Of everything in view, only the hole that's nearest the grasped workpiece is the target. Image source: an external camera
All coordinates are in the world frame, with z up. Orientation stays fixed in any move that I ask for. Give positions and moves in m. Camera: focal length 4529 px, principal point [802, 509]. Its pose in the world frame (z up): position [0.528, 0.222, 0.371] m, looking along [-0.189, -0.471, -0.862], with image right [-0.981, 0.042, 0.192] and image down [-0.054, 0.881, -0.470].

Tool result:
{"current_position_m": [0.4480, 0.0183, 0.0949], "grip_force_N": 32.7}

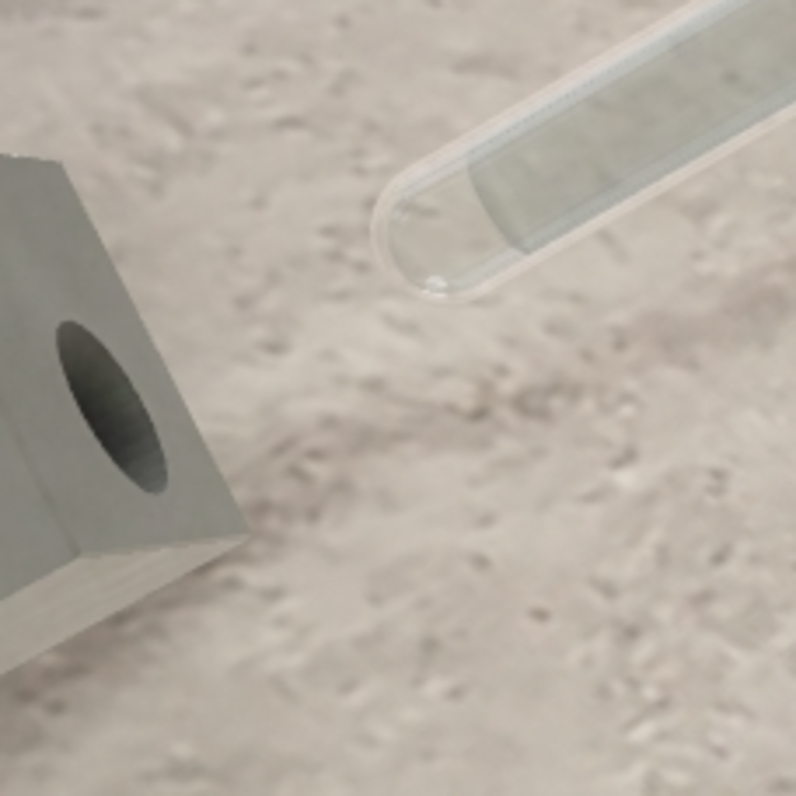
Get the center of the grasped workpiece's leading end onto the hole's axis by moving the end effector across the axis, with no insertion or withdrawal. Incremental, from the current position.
[0.0010, 0.0006, 0.0018]
